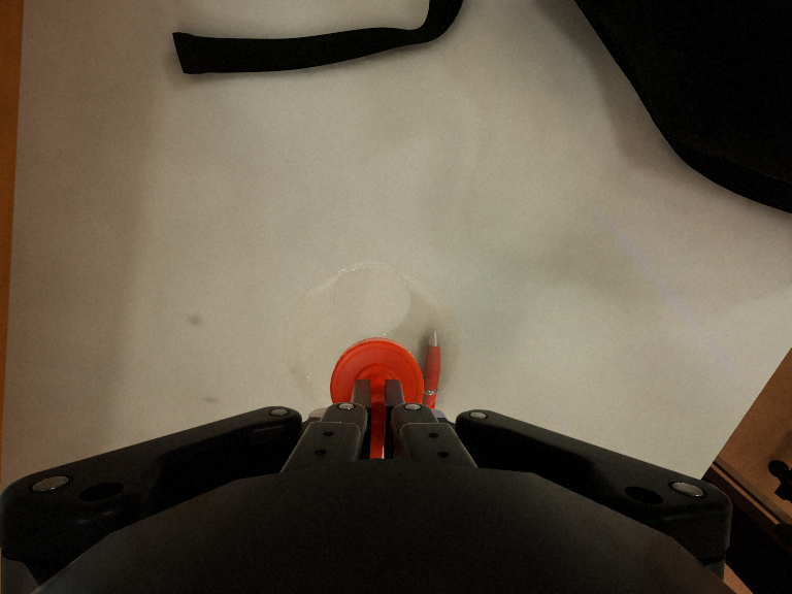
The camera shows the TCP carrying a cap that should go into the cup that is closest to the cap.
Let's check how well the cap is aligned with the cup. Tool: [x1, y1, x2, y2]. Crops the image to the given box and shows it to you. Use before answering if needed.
[200, 200, 530, 530]
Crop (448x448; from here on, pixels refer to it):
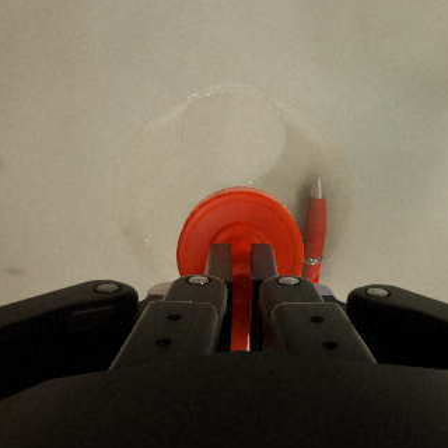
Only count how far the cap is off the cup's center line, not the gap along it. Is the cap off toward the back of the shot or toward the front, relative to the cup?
Toward the back
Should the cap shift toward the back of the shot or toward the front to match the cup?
Toward the front
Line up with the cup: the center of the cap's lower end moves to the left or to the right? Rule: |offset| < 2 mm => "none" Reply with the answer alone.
none
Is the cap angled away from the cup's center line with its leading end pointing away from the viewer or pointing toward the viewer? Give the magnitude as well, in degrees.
away, 19 deg
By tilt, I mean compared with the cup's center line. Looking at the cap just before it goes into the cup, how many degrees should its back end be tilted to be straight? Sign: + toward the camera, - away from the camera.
-19°
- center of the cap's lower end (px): (240, 250)
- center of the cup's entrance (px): (235, 205)
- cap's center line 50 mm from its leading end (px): (241, 291)
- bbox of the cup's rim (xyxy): [117, 92, 350, 303]
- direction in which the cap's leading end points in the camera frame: [-0.06, 0.01, 1.00]
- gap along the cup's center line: 23.3 mm
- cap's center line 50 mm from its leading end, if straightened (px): (246, 352)
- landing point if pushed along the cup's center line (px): (238, 218)
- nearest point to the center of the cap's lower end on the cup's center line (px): (237, 235)
